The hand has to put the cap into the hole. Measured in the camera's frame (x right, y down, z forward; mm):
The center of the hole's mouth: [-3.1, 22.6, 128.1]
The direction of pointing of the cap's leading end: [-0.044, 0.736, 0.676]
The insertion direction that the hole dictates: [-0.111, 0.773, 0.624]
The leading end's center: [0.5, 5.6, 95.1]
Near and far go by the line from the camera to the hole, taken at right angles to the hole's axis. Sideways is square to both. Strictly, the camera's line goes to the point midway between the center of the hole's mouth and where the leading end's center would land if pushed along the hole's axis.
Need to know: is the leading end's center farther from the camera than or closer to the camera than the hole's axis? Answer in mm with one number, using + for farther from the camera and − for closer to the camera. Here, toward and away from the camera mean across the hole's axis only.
-14.9
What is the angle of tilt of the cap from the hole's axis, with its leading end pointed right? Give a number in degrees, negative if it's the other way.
3
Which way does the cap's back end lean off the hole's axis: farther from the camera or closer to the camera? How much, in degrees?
4 degrees closer
